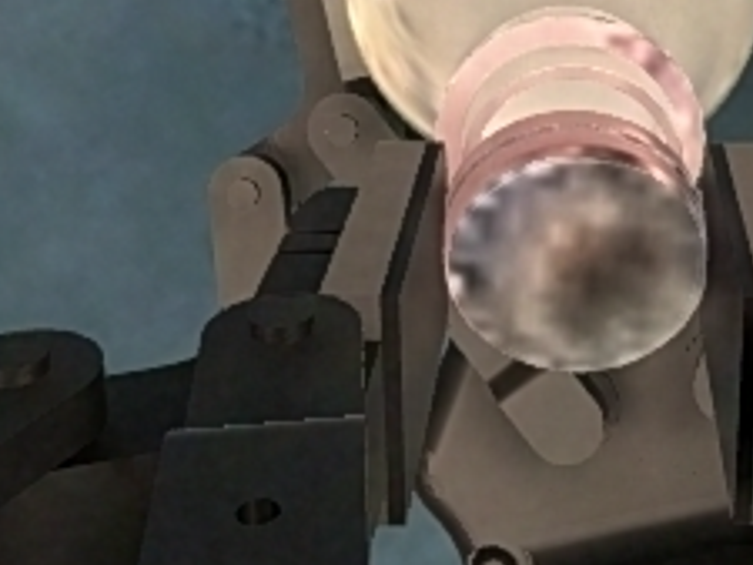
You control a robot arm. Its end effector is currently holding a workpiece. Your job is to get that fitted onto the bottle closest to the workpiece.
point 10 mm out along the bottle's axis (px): (571, 210)
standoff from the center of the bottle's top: 5.5 mm
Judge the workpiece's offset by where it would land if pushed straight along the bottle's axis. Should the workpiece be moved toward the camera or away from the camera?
toward the camera
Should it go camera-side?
Yes.
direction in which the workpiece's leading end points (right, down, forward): [-0.03, -0.41, 0.91]
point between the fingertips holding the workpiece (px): (574, 252)
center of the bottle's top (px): (573, 170)
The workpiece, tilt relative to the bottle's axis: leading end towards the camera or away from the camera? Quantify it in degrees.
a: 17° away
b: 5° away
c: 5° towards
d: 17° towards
c
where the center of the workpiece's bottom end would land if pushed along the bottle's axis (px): (574, 202)
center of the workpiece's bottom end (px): (573, 224)
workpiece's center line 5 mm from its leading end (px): (572, 249)
